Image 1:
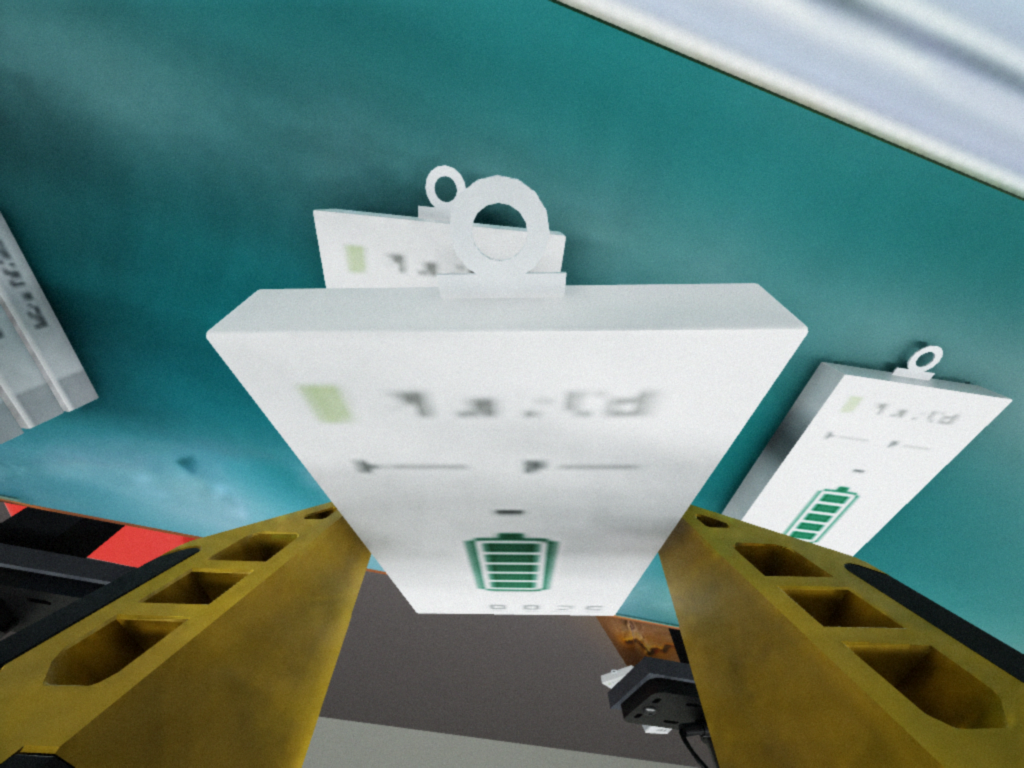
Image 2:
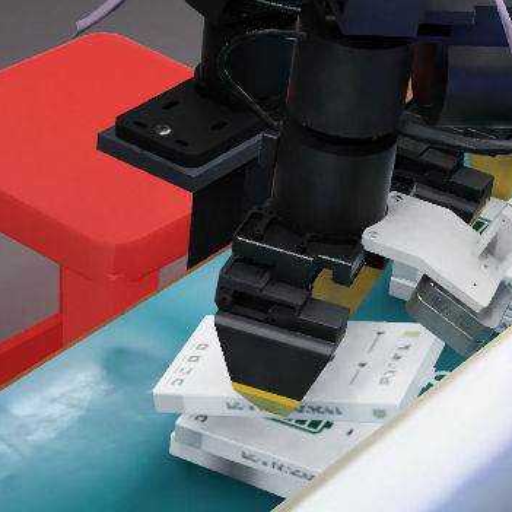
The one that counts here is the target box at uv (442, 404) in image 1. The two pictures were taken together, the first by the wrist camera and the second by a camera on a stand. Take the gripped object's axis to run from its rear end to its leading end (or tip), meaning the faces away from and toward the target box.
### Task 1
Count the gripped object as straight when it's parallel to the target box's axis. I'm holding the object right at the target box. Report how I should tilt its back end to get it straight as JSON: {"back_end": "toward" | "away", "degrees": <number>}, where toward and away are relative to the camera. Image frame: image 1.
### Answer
{"back_end": "toward", "degrees": 13}
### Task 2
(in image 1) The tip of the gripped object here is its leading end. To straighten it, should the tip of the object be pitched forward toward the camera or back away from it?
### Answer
The tip should be pitched back away from the camera.
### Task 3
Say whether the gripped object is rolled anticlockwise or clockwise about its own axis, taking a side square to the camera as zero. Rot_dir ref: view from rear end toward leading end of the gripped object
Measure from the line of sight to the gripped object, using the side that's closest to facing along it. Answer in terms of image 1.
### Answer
anticlockwise
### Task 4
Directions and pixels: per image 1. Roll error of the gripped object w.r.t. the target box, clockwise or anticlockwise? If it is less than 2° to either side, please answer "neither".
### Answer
anticlockwise
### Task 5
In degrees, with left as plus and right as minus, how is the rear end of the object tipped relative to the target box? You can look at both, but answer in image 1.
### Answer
-3°
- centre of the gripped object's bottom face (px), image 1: [512, 499]
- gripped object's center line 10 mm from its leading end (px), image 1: [511, 533]
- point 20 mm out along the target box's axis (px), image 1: [430, 434]
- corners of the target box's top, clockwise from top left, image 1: [310, 207], [568, 234], [522, 523], [363, 510]
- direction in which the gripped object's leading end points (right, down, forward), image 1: [0.02, -0.68, 0.74]
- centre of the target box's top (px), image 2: [319, 422]
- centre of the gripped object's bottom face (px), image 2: [302, 378]
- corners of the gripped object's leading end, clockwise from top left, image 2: [209, 336], [445, 345], [403, 425], [155, 412]
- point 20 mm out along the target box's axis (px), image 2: [322, 391]
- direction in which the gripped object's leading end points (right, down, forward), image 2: [0.11, 0.90, 0.43]
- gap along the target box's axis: 44.7 mm
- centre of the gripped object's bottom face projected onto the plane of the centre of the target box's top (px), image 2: [294, 449]
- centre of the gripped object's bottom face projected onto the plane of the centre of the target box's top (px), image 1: [514, 412]
